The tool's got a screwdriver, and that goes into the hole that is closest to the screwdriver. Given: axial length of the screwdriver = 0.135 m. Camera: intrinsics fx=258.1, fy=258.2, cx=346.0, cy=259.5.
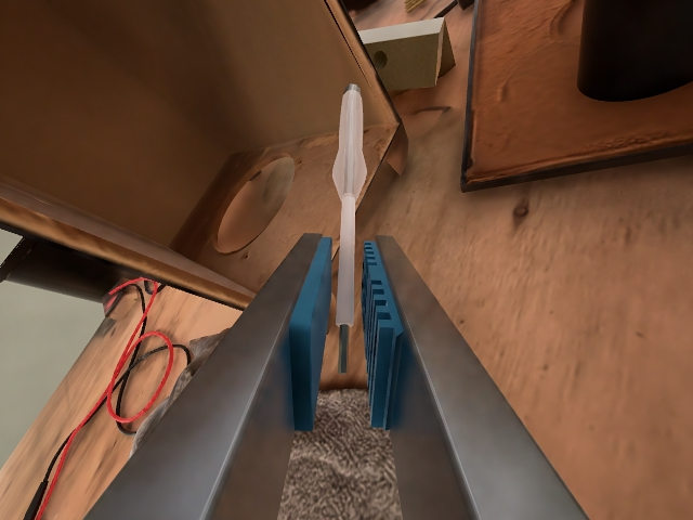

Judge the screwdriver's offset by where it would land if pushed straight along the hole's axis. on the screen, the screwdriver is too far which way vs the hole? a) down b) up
b
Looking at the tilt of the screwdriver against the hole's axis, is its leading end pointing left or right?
Left
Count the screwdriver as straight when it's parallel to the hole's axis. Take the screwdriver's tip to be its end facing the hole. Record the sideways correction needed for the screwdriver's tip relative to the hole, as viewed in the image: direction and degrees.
Right, 15°
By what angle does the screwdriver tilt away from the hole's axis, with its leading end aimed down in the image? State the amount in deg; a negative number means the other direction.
-5
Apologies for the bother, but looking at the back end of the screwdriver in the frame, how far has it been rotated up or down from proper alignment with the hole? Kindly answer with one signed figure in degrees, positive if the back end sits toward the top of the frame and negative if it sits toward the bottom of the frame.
-5°
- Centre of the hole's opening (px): (379, 60)
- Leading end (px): (352, 92)
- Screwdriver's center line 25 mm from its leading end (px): (351, 119)
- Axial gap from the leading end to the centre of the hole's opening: 87 mm
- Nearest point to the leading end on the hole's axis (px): (345, 110)
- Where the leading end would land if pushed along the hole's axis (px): (386, 45)
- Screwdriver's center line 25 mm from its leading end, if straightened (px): (337, 113)
